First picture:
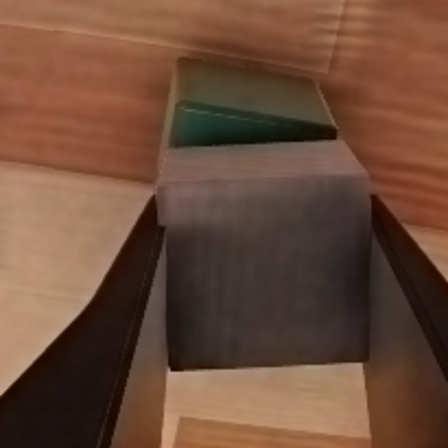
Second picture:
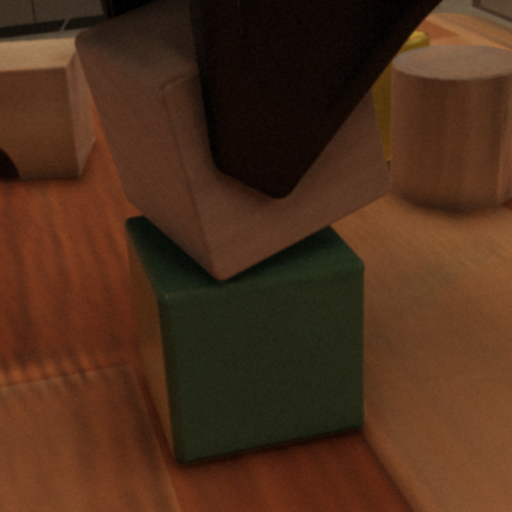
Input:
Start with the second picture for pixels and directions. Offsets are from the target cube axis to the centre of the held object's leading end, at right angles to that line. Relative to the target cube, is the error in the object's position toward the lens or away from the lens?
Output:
Away from the lens

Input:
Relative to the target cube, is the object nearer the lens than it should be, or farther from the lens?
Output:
Farther

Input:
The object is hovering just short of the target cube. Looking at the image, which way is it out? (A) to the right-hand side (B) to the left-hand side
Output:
A

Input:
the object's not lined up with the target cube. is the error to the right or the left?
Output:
to the right

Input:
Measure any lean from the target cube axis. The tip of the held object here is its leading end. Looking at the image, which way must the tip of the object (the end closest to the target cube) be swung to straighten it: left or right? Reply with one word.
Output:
left

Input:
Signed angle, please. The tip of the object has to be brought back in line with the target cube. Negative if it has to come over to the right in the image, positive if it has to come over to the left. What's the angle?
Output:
10.0°

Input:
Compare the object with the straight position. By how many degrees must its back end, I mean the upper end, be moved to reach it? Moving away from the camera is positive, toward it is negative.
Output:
+7.5°

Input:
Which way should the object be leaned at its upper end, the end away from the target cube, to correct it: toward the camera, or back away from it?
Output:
Back away from it

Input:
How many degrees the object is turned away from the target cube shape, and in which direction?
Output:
13.5° counterclockwise

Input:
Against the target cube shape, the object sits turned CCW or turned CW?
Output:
CCW

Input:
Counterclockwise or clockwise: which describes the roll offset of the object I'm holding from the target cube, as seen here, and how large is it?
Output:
Counterclockwise, 13.5°.
